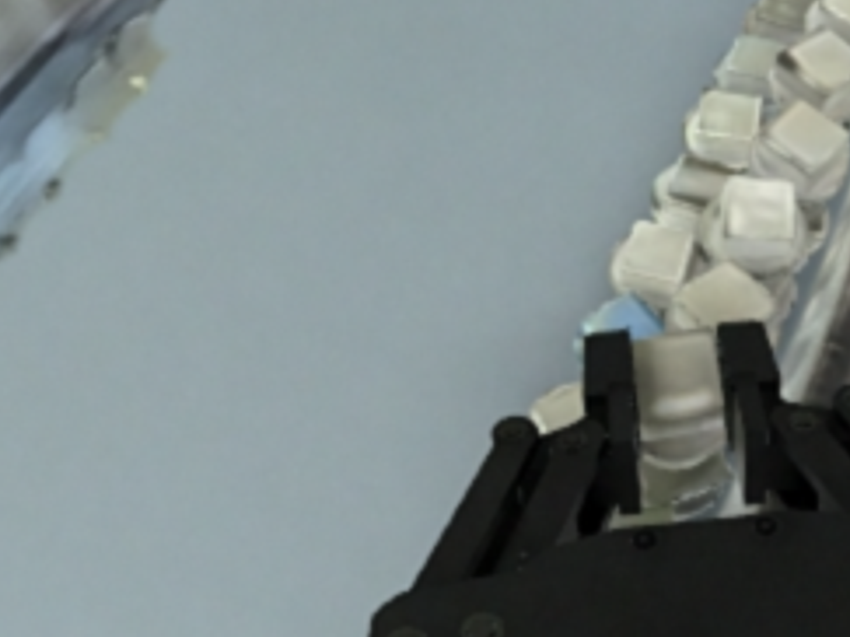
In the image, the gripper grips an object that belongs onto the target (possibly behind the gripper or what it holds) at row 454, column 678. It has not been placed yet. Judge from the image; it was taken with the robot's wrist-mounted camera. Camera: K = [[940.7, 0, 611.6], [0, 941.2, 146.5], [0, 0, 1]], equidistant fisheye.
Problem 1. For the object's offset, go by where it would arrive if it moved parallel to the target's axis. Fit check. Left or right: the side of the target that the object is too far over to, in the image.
Left
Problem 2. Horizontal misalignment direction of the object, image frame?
left
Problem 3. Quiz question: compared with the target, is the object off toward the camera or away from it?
Toward it
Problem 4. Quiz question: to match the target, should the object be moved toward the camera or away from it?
Away from it
